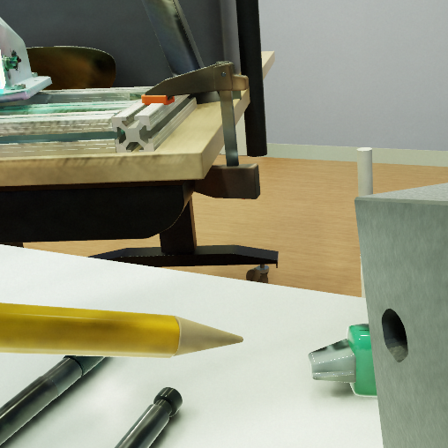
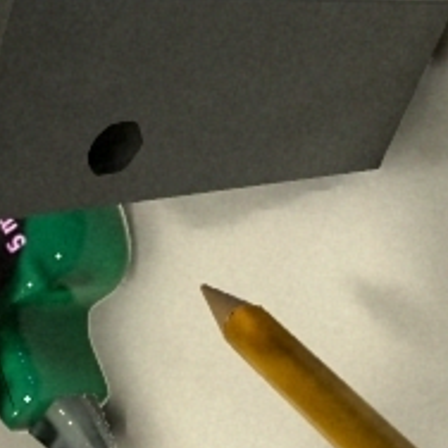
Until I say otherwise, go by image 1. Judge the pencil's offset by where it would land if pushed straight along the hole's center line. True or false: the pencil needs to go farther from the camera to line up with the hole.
False
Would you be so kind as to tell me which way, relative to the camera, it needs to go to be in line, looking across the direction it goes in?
Toward the camera
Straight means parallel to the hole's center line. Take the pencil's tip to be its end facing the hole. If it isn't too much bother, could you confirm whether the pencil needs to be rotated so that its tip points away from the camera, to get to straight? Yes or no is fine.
No
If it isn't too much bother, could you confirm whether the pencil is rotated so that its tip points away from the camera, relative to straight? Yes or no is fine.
Yes
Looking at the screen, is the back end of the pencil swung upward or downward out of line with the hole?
upward
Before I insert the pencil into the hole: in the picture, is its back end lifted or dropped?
Lifted
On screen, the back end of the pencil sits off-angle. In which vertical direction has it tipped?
Up
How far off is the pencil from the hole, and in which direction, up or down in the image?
5 mm up
